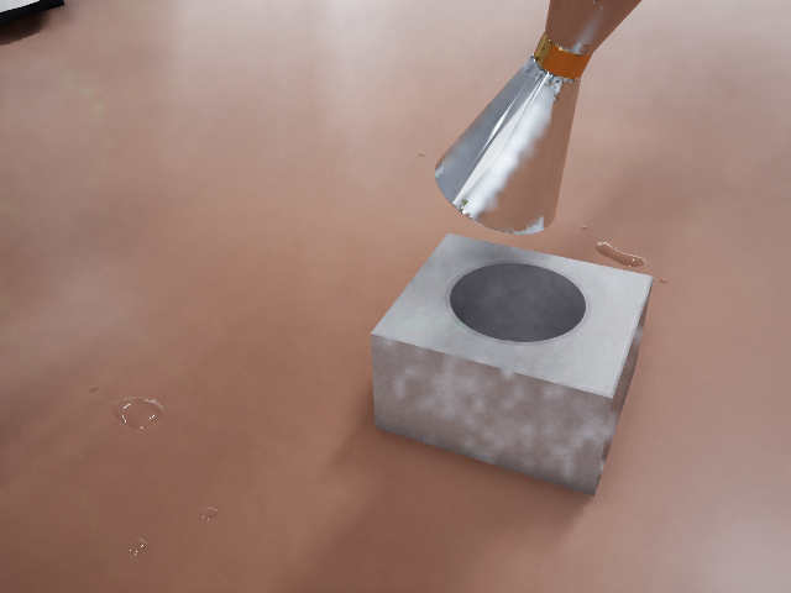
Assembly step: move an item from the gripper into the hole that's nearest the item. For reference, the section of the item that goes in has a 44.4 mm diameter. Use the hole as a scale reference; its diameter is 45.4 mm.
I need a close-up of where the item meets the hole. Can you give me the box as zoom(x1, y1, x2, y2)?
zoom(260, 0, 740, 480)
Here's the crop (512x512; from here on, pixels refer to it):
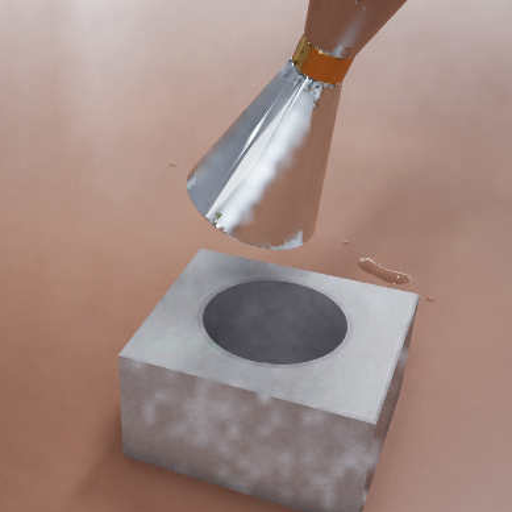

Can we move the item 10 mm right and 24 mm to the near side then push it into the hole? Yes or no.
No. Tilt the item's top 19.4 deg left and 7.2 deg to the far side, pivoting on its bottom. Then make that move, and guide it straight in.

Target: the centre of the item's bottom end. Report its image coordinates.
[251, 202]

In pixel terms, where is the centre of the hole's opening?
[274, 319]

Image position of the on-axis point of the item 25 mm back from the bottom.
[282, 139]

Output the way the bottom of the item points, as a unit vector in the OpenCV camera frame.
[-0.29, 0.67, 0.68]

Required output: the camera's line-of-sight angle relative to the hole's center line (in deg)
54.6

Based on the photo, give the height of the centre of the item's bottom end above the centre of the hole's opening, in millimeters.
28

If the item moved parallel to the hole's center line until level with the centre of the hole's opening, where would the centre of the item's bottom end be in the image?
[247, 276]
